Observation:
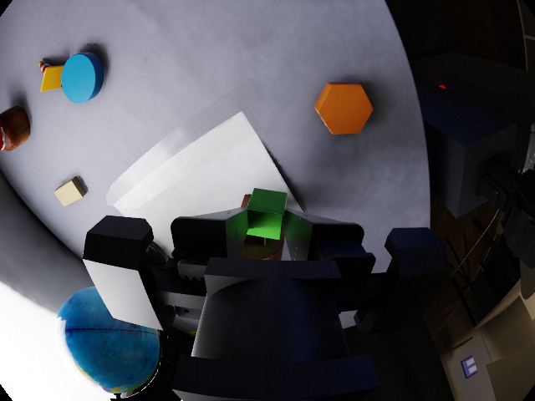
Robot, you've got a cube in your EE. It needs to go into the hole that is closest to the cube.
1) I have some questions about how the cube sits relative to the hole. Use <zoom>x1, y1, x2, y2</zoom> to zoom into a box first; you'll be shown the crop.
<zoom>170, 160, 310, 300</zoom>
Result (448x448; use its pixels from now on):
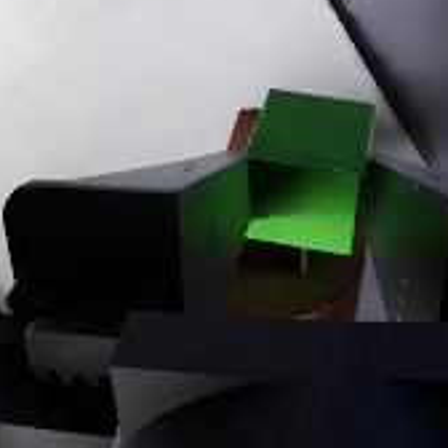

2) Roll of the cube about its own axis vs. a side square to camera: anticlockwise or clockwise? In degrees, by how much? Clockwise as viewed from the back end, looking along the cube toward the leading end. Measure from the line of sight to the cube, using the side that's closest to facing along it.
8° clockwise

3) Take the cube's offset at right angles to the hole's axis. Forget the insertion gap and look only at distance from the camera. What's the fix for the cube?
Move it away from the camera.

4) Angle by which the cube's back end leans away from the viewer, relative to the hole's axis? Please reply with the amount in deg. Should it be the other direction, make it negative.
-2

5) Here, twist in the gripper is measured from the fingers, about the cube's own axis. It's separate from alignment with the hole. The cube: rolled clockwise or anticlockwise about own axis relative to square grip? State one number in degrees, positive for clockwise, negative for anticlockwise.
10

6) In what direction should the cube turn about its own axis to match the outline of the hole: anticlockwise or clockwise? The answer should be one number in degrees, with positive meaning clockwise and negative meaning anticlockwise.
-11

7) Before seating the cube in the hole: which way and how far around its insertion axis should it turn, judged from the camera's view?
counterclockwise 11°

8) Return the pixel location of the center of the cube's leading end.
(307, 209)

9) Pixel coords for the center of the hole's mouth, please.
(251, 230)

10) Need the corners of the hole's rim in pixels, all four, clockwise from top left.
(202, 193), (304, 195), (305, 271), (192, 268)

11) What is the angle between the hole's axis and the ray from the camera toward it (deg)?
45

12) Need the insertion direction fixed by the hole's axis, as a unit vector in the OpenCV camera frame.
[-0.05, 0.80, 0.60]

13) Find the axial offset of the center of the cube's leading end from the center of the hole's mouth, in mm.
12.4

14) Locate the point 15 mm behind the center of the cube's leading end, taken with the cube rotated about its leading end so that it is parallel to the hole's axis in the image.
(310, 164)

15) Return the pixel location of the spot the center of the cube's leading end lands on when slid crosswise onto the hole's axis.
(251, 196)

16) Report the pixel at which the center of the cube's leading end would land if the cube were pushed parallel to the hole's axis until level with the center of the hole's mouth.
(305, 243)
